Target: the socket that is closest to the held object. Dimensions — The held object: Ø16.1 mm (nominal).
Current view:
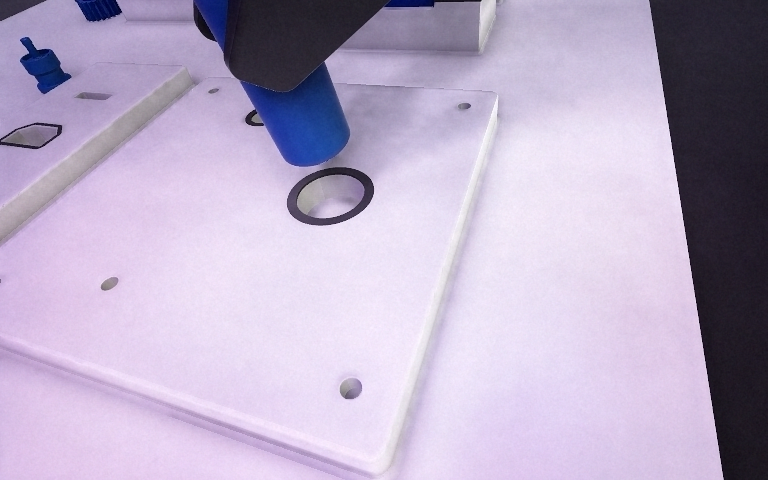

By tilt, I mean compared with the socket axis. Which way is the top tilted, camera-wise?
Toward the camera.
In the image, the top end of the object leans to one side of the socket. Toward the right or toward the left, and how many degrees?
Toward the left, 8°
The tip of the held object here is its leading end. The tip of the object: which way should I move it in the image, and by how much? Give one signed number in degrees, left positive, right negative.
8°
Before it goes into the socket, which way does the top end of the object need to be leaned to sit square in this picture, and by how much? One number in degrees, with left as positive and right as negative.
-8°
